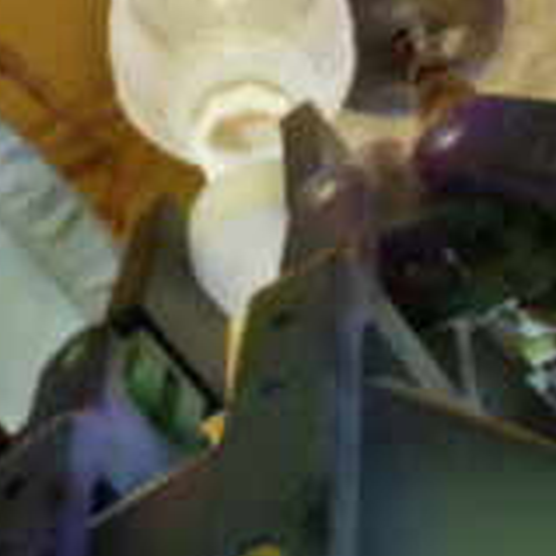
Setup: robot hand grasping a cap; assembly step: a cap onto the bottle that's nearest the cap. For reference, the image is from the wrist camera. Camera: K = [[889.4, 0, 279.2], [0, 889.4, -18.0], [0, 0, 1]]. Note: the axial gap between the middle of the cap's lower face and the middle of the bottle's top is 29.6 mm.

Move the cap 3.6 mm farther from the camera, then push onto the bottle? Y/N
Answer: Yes. It's already straight, so go ahead.
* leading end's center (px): (266, 223)
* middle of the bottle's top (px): (249, 148)
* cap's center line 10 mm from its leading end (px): (273, 261)
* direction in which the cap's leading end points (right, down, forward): [-0.13, -0.39, 0.91]
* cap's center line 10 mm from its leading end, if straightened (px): (273, 261)
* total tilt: 1 degree
